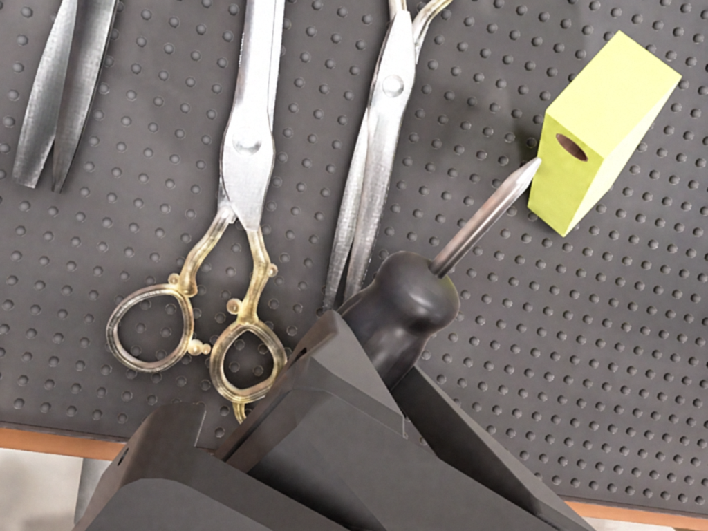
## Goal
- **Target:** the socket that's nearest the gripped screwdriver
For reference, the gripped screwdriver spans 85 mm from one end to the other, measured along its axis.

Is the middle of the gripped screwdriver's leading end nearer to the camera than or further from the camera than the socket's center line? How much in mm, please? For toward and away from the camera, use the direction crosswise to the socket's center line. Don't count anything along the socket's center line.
Further, 4 mm
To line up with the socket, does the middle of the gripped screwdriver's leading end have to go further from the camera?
No
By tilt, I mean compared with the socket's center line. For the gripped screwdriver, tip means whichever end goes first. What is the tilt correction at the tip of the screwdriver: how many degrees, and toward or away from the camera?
20° away from the camera
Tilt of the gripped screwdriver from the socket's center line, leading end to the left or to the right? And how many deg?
0°
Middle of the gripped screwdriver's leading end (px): [539, 158]
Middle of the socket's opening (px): [571, 147]
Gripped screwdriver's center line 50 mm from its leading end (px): [403, 307]
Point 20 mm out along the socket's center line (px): [510, 214]
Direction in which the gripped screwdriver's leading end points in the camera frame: [0.60, -0.70, -0.38]
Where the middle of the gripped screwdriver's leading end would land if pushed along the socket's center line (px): [556, 140]
